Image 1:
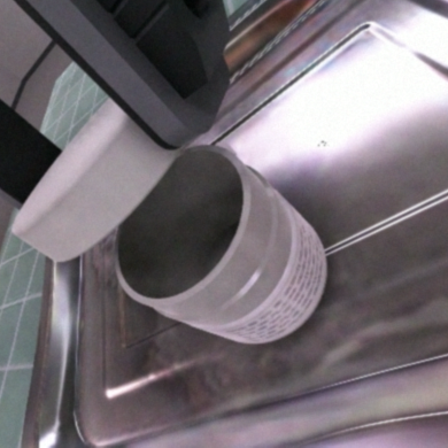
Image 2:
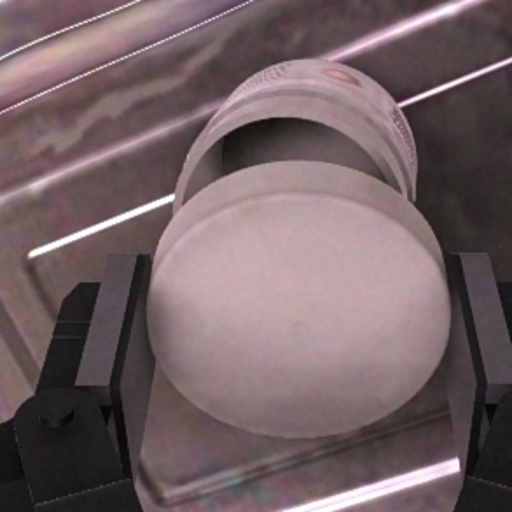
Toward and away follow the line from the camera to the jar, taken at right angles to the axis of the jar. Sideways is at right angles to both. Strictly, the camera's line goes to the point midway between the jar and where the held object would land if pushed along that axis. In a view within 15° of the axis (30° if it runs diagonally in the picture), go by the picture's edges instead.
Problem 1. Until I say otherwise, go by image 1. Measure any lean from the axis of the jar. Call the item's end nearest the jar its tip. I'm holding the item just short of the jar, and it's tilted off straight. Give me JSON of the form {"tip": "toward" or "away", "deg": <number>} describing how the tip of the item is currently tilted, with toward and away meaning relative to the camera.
{"tip": "toward", "deg": 13}
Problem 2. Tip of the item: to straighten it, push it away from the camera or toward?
Away
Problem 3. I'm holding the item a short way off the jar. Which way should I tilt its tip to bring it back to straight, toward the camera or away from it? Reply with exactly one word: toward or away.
away
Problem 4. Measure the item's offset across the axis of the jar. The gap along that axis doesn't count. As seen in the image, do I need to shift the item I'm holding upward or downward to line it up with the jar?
downward
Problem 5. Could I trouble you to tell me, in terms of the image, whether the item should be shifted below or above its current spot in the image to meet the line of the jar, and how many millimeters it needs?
Below, 3 mm
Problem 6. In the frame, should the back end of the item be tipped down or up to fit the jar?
down
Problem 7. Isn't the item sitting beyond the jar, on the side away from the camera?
Yes
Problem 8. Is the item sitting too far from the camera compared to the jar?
Yes
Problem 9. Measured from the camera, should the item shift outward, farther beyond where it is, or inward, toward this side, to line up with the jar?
Inward
